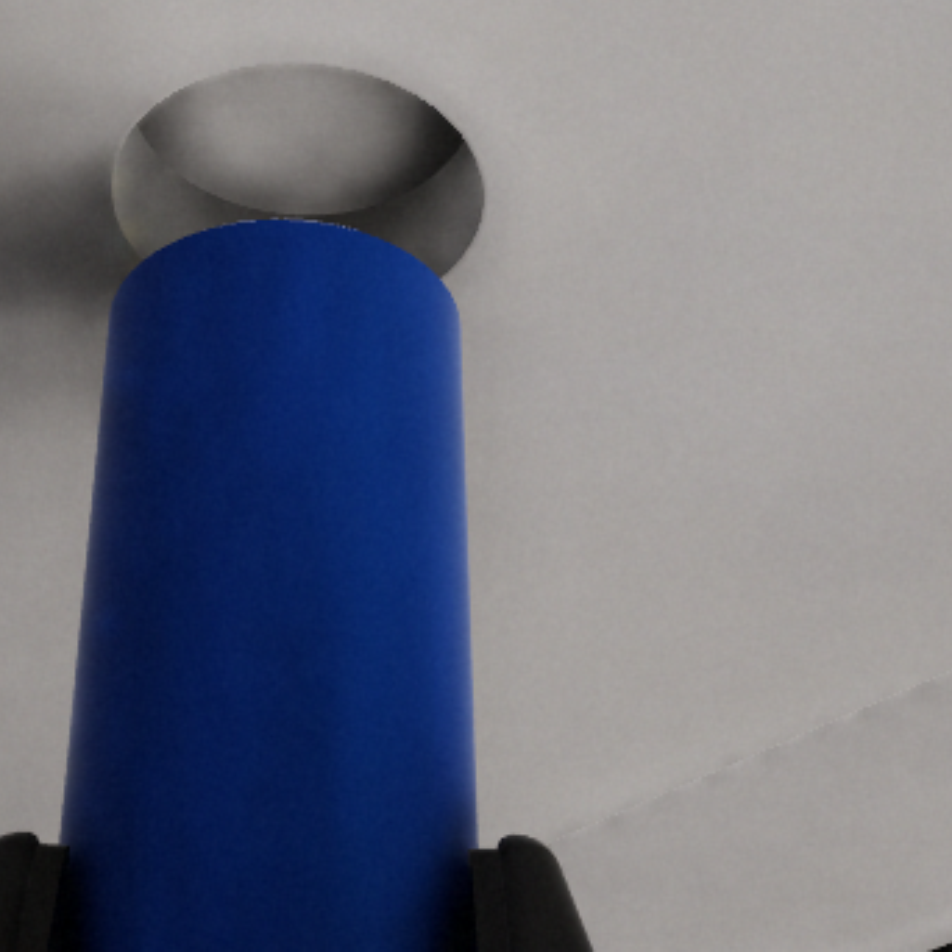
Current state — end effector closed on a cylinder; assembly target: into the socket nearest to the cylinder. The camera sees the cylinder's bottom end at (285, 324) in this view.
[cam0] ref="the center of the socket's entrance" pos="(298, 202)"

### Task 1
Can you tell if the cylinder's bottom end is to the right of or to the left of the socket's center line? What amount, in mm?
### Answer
left, 0.3 mm
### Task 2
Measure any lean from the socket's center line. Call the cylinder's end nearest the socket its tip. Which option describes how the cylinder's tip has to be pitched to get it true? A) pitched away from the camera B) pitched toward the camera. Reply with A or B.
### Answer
A
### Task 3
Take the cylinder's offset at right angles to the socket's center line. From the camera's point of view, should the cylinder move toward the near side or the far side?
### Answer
Toward the near side.
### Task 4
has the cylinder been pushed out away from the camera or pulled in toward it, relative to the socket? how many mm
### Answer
pushed out away from the camera, 2.0 mm
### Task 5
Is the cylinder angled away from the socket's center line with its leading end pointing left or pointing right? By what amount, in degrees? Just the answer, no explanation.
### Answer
left, 1°
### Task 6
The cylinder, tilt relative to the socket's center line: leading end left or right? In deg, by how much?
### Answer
left, 1°
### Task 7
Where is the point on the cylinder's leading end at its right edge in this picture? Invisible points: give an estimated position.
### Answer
(460, 330)
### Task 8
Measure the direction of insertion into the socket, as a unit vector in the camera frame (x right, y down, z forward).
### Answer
[0.00, -0.75, 0.66]
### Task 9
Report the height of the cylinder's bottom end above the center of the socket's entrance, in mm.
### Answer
5.8 mm
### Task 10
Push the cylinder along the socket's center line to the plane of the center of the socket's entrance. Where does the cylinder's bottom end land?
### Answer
(290, 230)
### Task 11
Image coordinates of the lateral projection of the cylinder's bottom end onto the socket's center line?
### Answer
(293, 296)
